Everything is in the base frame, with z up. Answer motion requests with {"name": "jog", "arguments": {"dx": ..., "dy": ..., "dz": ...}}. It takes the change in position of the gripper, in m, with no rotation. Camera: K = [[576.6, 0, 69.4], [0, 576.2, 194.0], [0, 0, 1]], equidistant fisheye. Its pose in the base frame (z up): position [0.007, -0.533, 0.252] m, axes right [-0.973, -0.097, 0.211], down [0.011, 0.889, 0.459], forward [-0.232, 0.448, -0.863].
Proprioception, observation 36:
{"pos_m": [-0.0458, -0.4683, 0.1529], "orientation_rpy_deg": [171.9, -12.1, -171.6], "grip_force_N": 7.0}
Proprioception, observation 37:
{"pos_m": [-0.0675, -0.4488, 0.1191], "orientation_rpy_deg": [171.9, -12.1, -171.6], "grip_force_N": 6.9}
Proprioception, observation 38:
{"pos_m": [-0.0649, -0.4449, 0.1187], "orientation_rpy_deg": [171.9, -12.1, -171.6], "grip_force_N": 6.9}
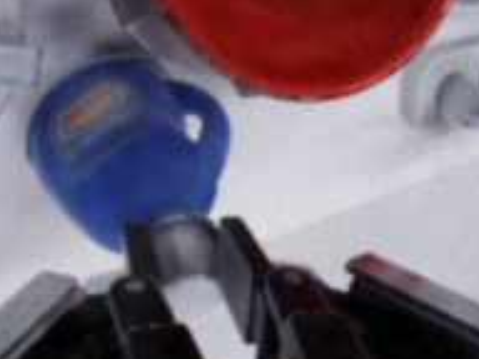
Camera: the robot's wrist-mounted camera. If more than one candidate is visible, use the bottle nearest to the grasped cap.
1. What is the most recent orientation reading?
[171.9, -12.1, -171.6]
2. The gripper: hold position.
{"name": "jog", "arguments": {"dx": 0.0000, "dy": 0.0000, "dz": 0.0000}}
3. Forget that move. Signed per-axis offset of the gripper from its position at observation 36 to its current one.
[-0.0191, 0.0234, -0.0342]
